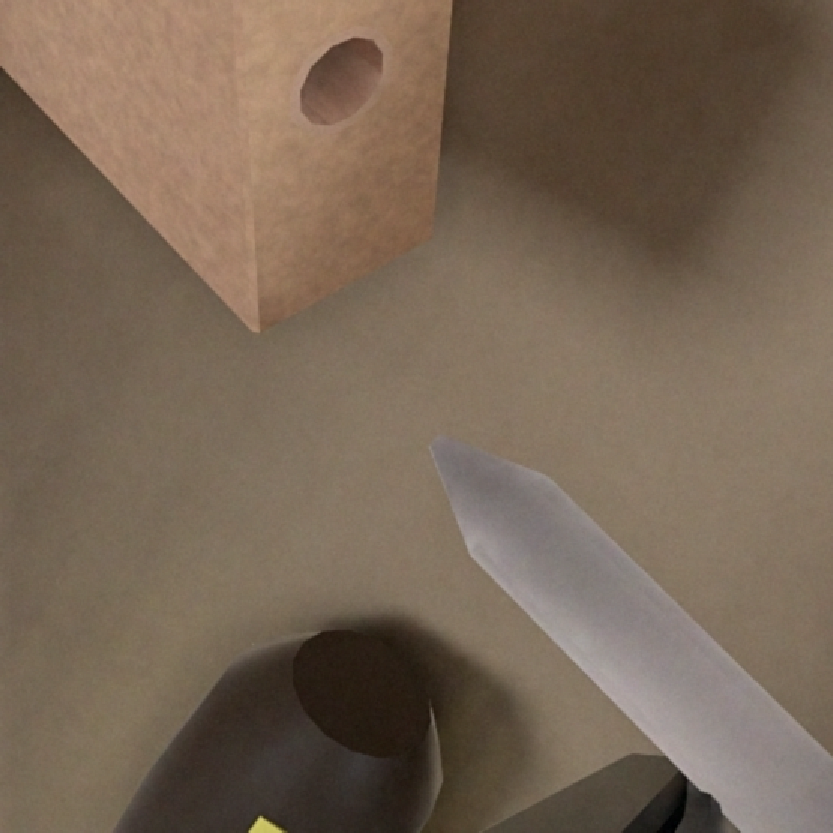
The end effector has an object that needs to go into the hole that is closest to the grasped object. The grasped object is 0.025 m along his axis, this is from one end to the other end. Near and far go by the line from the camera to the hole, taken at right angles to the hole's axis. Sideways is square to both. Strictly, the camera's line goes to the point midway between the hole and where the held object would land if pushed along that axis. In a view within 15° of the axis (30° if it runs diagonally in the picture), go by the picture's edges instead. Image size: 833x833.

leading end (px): (435, 440)
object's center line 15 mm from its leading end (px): (712, 718)
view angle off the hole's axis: 52°
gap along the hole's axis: 18 mm
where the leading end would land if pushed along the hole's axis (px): (179, 181)
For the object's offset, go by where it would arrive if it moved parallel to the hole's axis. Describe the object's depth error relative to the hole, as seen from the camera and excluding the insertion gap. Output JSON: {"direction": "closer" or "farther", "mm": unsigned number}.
{"direction": "closer", "mm": 3}
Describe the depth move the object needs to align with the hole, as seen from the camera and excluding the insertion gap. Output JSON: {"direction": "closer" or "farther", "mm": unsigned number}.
{"direction": "farther", "mm": 3}
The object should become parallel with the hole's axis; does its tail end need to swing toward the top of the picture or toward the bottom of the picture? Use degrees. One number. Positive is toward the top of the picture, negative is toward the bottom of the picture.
1
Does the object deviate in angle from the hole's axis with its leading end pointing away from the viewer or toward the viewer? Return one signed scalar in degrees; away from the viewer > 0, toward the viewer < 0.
-14
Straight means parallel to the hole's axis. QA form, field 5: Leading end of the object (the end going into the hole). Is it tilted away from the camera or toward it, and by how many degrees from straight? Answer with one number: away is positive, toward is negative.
-14°
